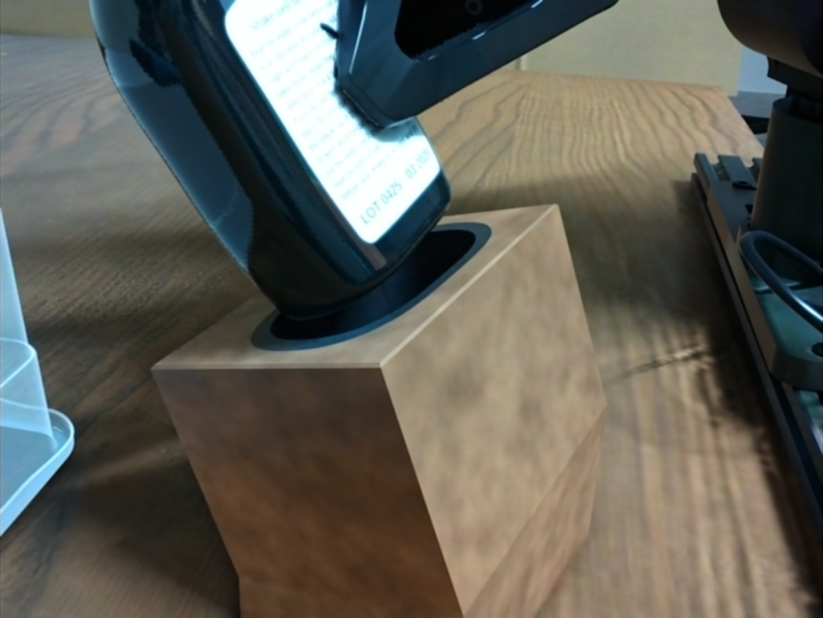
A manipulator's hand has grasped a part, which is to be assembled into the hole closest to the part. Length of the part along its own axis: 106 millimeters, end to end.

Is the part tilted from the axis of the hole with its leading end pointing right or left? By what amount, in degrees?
right, 15°
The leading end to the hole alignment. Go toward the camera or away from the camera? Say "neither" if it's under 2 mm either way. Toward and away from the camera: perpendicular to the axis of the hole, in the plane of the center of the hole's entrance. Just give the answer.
away
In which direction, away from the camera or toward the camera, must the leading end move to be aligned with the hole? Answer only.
away
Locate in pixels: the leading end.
(376, 258)
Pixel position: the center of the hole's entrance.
(377, 279)
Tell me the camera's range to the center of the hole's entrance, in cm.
20.9 cm
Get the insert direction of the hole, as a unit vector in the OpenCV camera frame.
[0.28, 0.90, 0.34]
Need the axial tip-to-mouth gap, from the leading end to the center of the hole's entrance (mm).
6 mm
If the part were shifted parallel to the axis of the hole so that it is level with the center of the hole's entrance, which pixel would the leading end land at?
(385, 284)
